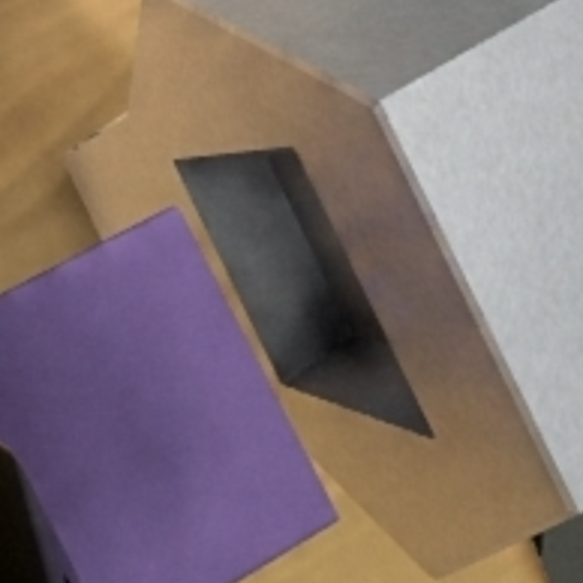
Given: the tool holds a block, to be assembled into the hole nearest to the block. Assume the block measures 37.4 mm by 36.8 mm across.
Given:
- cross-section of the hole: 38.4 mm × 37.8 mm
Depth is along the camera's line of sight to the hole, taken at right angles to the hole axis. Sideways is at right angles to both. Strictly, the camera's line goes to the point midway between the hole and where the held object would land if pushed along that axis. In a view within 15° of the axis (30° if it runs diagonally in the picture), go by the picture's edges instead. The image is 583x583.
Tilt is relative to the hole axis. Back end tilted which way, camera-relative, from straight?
Away from the camera.
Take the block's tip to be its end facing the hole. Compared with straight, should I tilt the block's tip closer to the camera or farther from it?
Farther from the camera.
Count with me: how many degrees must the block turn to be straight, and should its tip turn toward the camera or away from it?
7 degrees, away from the camera.
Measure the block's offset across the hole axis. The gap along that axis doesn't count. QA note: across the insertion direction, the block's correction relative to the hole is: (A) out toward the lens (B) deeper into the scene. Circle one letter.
B
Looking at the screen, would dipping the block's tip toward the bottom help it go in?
No
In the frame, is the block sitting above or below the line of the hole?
Below
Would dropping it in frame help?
No
